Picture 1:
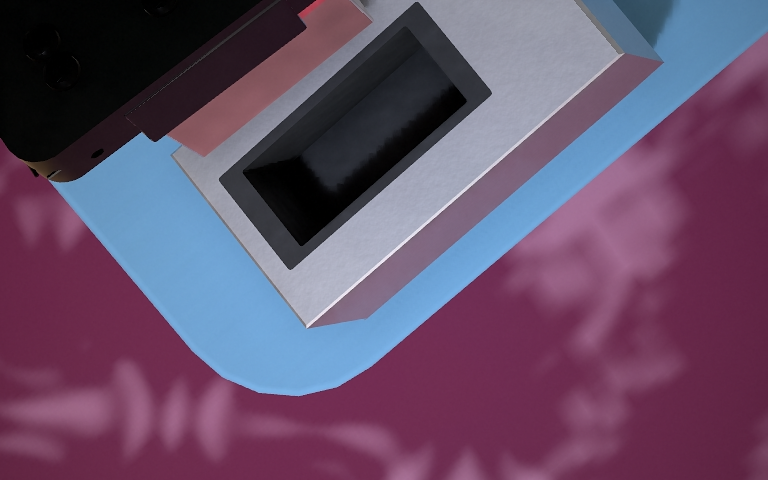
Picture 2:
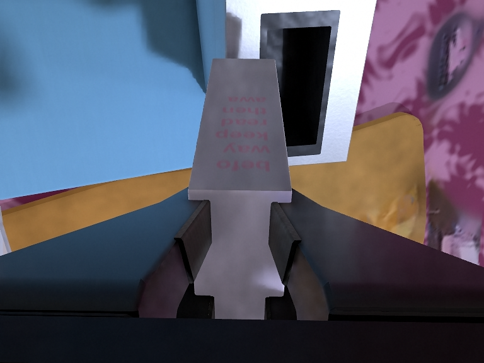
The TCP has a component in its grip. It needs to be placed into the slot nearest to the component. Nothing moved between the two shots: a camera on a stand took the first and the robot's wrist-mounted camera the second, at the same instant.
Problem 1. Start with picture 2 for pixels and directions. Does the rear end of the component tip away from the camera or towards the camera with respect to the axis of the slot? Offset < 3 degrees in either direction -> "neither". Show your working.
Leading end at (243, 127)
50 mm back along its center line: (240, 221)
If it were straight, that would be at (268, 240)
The difference has a component of 23.3 px towards the camera
At about 2.72 px/mm, that's 23.3 / 2.72 = 8.6 mm
Its rear end leans asin(8.6 / 50) = 10° that way, so its leading end points away from the camera
=> Towards

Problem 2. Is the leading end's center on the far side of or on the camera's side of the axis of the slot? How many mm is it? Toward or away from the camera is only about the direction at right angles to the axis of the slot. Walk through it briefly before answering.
Picture 2: leading end at (243, 127), slot at (294, 92)
Picture 1: leading end at (264, 56), slot at (353, 137)
Let g be the gap along the axis, d the offset away from picture 2's camera, and s the offset to the right in picture 2
s ≈ -20.5 mm
In picture 2 it looks 3.9 mm out along the axis: 0.56 g + 0.83 d + 0.08 s = 3.9
In picture 1 it looks -16.1 mm across the axis (down is positive): 0.86 d + 0.5 s = -16.1
Solving: g = 20.0 mm, d = -6.8 mm
=> Camera's side, 6.8 mm

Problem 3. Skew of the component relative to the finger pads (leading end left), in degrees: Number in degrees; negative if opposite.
0

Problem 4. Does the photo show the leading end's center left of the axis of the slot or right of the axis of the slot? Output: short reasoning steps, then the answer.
Leading end at (243, 127), slot at (294, 92)
Gap along the axis ≈ 20.1 mm
Pushed straight in, it lands at (235, 95)
Its miss has a component of 56.5 px left
Scale that way ≈ 2.76 px/mm
Offset = 56.5 / 2.76 = 20.5 mm
=> Left

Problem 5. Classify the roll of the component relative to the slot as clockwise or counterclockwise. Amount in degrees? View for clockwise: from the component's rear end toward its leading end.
Clockwise, 1 degree
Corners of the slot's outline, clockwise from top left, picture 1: (241, 171), (405, 25), (467, 101), (301, 247)
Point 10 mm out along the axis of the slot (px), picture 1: (338, 136)
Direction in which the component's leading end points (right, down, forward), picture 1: [0.27, 0.17, 0.95]
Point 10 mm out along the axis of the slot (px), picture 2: (300, 107)
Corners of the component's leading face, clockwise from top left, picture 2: (212, 57), (275, 58), (269, 186), (215, 185)
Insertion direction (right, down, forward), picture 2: [-0.13, -0.66, 0.74]
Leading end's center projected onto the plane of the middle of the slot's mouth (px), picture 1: (294, 60)

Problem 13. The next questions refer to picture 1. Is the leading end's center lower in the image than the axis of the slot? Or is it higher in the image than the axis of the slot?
Higher

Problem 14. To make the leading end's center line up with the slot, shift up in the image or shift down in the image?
Down

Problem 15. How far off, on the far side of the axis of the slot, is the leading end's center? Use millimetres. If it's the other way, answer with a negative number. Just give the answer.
+15.0
